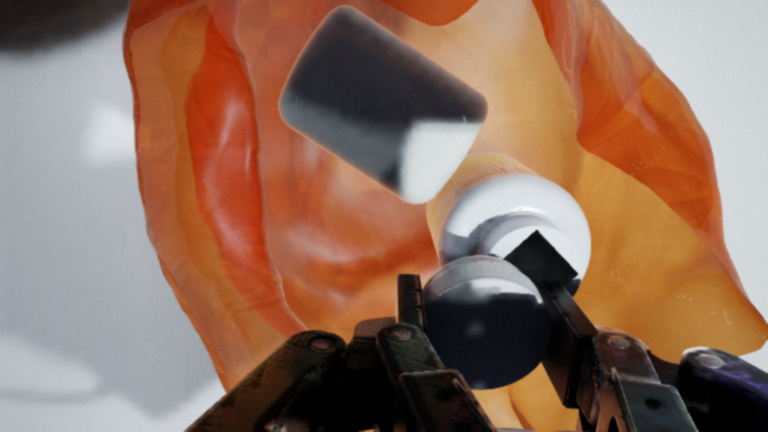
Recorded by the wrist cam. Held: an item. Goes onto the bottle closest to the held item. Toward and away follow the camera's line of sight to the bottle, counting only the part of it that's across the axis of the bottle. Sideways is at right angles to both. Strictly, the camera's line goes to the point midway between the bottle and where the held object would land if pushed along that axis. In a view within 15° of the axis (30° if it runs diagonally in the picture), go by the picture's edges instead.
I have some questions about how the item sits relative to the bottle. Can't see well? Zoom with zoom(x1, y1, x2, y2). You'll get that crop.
zoom(300, 82, 650, 432)
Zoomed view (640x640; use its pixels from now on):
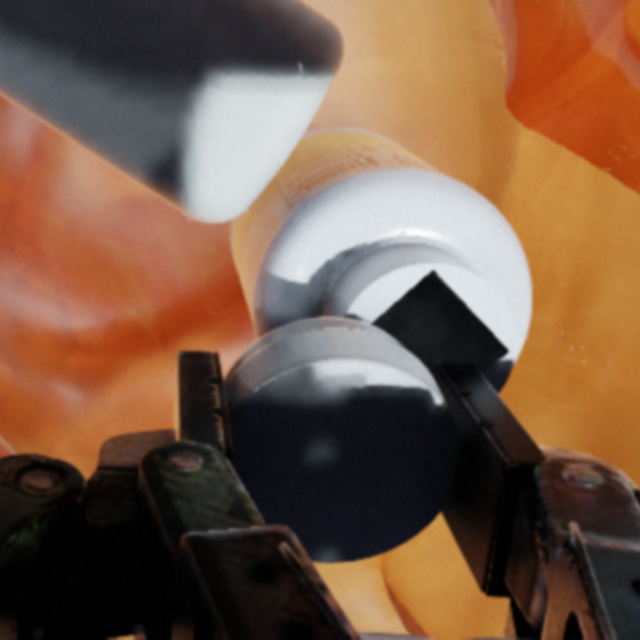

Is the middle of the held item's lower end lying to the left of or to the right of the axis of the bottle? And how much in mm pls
left, 20.8 mm

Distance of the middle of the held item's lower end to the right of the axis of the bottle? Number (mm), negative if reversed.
-20.8

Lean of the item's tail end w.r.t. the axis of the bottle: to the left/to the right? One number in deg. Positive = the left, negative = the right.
4.9

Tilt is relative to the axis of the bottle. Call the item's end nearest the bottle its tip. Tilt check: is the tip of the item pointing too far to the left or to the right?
right

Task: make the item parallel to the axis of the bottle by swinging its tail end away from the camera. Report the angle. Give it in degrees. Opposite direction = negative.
-7.5
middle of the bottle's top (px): (425, 350)
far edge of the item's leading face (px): (367, 482)
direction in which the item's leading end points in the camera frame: [0.01, -0.40, 0.92]
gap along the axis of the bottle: 4.0 mm
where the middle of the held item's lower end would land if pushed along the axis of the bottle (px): (317, 399)
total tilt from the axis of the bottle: 8.9°
